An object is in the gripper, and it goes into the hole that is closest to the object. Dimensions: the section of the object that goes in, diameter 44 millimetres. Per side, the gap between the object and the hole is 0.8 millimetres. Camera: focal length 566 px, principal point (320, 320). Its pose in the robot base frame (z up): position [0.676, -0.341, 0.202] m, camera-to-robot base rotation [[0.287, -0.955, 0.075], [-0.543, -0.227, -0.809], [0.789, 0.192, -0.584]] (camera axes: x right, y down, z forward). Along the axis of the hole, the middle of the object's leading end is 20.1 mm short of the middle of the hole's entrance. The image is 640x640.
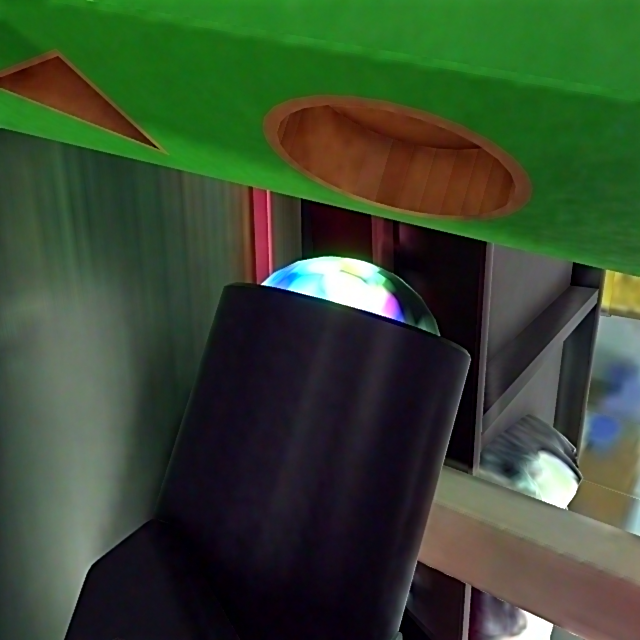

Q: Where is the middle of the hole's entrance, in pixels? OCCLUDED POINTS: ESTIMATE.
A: (392, 169)
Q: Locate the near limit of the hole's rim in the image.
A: (408, 115)
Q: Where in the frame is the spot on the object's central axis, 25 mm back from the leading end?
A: (323, 401)
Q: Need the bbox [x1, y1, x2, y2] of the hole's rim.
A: [277, 105, 514, 215]
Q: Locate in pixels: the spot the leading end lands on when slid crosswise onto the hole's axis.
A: (362, 270)
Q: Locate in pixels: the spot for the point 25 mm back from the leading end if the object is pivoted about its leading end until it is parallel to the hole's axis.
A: (322, 401)
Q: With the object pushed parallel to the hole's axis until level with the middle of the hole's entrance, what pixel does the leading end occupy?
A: (394, 157)
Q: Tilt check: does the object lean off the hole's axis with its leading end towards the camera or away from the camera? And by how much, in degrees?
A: 0.9 degrees away
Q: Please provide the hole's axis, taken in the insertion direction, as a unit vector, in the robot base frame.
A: [1.00, 0.00, 0.00]
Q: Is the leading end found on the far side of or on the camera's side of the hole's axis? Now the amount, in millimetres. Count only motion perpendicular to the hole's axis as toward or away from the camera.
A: 5.7 mm to the camera's side
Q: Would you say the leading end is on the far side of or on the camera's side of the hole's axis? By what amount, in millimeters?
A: 5.7 mm to the camera's side
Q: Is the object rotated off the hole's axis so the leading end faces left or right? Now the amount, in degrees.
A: 0.4 degrees left
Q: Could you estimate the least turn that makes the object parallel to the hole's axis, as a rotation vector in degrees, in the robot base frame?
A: [0, -1, 1]
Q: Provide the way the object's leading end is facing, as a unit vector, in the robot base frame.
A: [1.00, -0.01, -0.01]
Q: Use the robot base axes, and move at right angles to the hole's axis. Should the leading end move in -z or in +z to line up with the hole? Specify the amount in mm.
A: 2.9 mm -z
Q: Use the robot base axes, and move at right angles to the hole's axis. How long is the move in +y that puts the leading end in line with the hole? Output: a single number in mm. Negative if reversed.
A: -4.9
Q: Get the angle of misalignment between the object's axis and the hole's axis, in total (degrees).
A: 1.0
